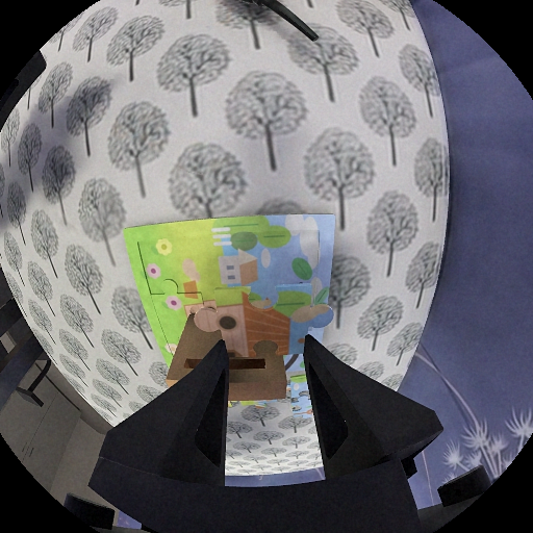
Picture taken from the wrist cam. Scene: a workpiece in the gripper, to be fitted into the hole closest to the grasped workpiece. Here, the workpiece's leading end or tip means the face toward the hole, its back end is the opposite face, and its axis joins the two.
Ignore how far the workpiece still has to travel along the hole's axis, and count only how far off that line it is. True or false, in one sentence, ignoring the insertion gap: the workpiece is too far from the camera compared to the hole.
False, it is not too far from the camera.
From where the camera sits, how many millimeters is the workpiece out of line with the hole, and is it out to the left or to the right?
23.5 mm, to the right
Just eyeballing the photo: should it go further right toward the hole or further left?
It should go further left.
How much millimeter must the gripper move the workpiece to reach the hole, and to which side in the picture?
23.5 mm to the left
